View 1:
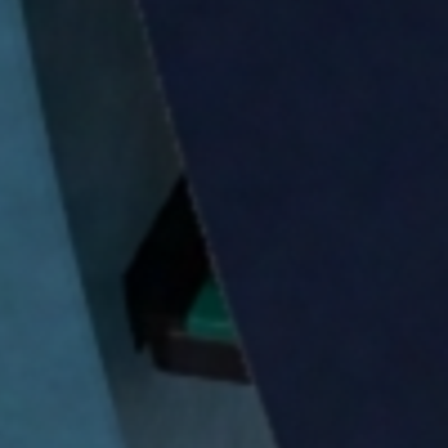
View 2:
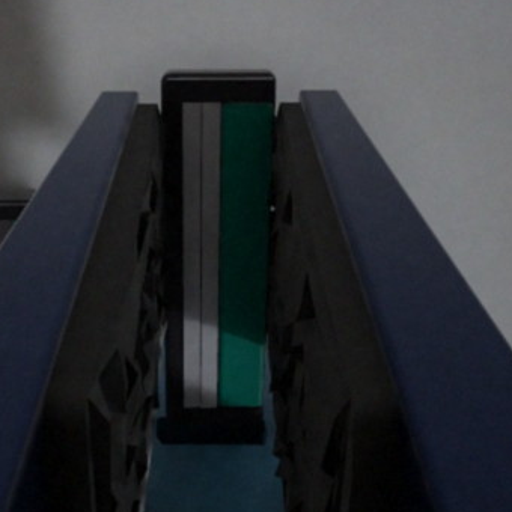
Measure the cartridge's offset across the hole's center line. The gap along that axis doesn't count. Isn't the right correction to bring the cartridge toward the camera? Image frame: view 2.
Yes

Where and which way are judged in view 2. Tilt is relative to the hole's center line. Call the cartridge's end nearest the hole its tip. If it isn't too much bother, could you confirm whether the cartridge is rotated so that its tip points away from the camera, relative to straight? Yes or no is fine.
Yes

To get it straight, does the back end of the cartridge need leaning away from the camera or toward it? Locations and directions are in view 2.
Away from the camera

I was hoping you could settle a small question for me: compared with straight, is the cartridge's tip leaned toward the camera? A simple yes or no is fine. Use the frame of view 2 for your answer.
No
